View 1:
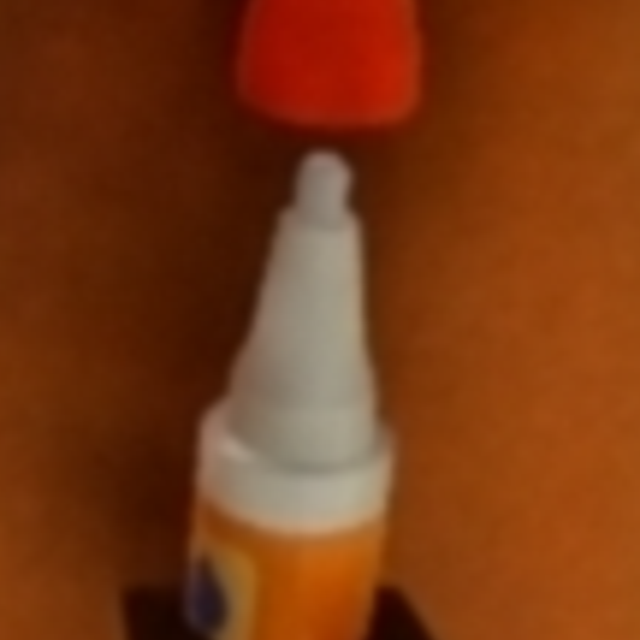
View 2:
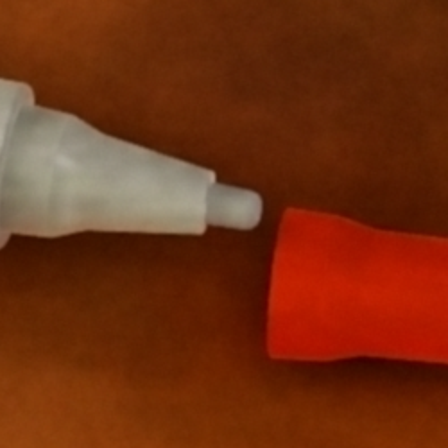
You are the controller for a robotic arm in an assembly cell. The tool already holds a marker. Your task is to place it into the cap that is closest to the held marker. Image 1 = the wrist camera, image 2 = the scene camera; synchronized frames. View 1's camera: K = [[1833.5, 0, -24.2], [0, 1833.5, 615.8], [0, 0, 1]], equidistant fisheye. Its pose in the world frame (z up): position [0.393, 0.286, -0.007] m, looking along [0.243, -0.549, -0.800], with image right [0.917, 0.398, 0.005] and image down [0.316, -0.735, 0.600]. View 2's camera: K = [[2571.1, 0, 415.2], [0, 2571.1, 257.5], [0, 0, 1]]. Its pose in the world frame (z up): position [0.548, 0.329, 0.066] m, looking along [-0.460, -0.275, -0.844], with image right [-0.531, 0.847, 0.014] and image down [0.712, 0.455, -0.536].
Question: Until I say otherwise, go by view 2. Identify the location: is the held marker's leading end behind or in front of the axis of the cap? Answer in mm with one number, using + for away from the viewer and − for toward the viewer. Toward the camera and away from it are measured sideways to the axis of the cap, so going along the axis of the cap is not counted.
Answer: -7.1
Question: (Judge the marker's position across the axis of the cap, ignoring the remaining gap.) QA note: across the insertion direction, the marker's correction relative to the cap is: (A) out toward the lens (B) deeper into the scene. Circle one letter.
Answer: B
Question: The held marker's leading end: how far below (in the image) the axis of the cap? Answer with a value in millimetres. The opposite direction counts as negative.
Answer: -6.5
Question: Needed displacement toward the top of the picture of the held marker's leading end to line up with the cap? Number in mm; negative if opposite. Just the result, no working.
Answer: -6.5
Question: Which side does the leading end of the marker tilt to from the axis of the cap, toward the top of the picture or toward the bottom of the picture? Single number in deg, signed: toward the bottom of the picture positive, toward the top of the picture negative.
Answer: 4
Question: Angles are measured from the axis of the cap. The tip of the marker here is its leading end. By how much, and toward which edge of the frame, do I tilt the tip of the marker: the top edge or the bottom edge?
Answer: 4° toward the top edge
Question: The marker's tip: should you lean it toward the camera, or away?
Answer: toward
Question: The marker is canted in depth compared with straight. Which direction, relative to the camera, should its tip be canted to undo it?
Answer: Toward the camera
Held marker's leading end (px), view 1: (325, 157)
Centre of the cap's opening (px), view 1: (327, 93)
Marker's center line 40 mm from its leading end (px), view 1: (280, 594)
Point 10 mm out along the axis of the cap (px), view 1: (320, 203)
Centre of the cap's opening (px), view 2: (279, 282)
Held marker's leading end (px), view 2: (260, 212)
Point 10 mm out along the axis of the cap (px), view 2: (178, 271)
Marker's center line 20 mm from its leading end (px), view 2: (53, 174)
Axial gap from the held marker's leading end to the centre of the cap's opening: 1.7 mm
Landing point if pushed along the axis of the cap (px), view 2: (278, 214)
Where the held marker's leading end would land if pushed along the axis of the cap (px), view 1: (326, 136)
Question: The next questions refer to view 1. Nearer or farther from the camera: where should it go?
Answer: farther
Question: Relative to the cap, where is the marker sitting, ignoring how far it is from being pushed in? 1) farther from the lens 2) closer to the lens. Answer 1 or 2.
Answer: 2
